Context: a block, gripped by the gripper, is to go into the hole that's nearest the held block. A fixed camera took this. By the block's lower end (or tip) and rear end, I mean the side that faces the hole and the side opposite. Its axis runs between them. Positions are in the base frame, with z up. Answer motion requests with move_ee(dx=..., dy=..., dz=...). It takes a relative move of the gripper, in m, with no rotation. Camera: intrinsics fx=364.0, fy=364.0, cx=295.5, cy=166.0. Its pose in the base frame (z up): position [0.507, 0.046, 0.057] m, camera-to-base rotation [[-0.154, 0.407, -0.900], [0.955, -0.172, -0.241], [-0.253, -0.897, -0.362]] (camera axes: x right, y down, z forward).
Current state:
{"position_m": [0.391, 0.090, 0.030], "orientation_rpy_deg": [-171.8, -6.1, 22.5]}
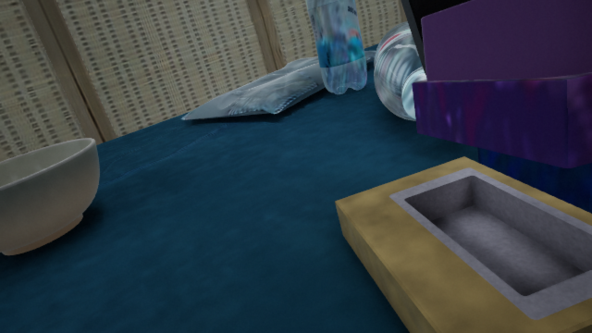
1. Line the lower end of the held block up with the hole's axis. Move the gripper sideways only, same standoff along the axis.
move_ee(dx=-0.003, dy=-0.008, dz=0.000)
